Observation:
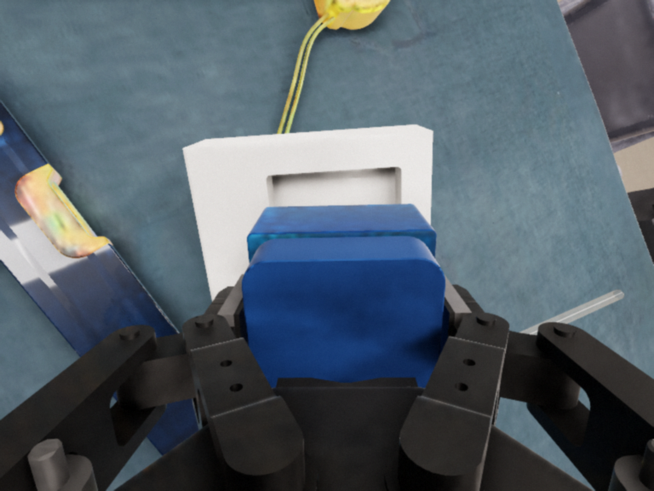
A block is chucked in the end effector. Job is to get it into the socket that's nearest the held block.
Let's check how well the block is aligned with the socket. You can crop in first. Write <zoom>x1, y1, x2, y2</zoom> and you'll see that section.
<zoom>170, 80, 460, 370</zoom>
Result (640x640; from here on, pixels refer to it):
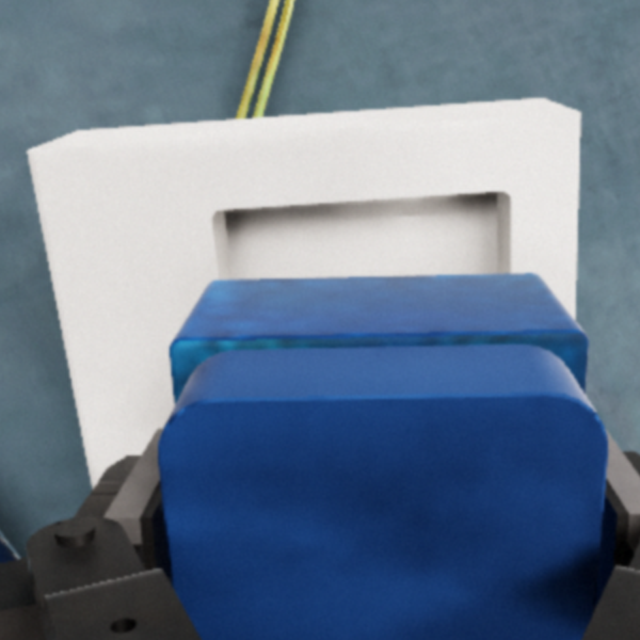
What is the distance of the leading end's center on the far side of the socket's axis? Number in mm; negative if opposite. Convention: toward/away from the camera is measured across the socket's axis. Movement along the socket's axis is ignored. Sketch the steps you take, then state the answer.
Leading end at [376, 431], socket at [368, 342]
Gap along the axis ≈ 28.1 mm
Pushed straight in, it lands at [372, 378]
Its miss has a component of 36.0 px further from the camera
Scale that way ≈ 4.17 px/mm
Offset = 36.0 / 4.17 = 8.6 mm
=> +8.6
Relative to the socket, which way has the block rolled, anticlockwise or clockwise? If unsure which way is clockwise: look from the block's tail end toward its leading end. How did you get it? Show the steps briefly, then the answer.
Across its leading end, its midline runs from [217, 434] to [536, 428]
Matched to the socket, that would run from [218, 440] to [536, 422]
So it's rolled about 2° clockwise
=> clockwise
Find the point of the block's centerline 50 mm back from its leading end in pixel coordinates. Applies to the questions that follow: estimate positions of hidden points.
[382, 575]
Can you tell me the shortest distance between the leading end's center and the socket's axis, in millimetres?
8.6 mm
